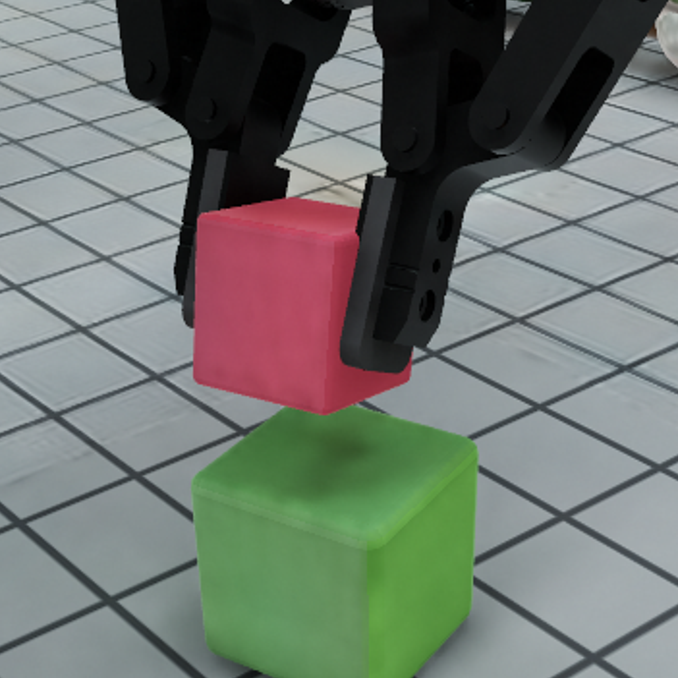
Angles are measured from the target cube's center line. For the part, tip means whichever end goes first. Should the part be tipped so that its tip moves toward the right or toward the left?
Its tip should move toward the right.
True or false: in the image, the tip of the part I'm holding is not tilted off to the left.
False
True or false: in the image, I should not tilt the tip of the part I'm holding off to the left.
True
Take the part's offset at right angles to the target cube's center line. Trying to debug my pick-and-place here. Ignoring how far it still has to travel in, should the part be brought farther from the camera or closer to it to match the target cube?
Closer
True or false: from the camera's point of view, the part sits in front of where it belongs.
False
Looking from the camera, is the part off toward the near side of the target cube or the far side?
Far side
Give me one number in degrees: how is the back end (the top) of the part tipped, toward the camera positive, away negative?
-12°
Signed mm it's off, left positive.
6.8 mm
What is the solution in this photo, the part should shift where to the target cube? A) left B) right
B
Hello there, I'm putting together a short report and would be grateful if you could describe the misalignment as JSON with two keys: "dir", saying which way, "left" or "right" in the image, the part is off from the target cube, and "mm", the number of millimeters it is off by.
{"dir": "left", "mm": 6.8}
